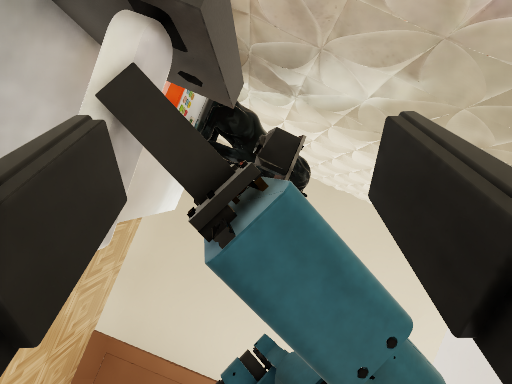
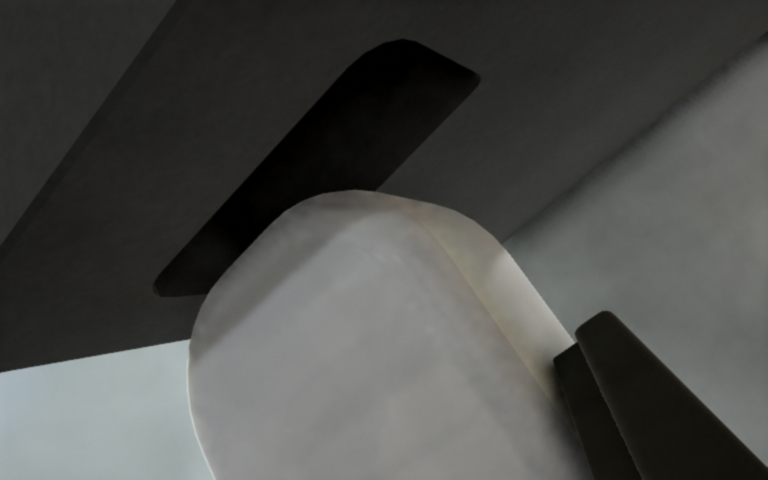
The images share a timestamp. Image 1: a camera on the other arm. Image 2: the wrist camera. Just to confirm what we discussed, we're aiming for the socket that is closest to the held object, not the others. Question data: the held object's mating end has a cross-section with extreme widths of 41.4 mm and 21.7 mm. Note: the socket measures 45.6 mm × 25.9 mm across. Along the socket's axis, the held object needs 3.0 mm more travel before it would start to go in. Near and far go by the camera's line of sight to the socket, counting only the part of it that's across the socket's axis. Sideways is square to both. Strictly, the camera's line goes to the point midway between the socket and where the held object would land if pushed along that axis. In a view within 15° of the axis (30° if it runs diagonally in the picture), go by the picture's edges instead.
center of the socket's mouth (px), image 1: (159, 27)
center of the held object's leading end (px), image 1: (151, 23)
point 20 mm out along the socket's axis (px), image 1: (145, 59)
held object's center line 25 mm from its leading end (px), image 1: (136, 67)
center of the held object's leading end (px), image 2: (290, 247)
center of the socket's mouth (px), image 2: (316, 188)
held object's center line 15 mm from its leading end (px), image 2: (346, 344)
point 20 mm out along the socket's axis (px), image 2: (400, 322)
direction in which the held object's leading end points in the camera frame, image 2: [-0.51, -0.78, 0.37]
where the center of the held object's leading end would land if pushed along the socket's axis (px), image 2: (279, 228)
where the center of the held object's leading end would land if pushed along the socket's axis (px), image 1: (153, 18)
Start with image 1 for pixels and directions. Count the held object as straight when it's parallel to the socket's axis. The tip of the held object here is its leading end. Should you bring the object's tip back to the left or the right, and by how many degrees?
The right, 4°
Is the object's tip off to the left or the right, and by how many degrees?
The left, 4°
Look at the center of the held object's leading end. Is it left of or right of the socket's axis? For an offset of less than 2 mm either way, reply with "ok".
left
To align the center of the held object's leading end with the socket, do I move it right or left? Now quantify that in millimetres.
4.4 mm right
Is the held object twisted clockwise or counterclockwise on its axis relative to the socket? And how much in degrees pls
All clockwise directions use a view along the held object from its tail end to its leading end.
1° clockwise
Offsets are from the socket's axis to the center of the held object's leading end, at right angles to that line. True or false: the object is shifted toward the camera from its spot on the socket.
True
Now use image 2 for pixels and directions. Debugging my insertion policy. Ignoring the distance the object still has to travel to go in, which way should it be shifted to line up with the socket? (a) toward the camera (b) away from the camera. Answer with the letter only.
a
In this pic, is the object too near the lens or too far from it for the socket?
Too far
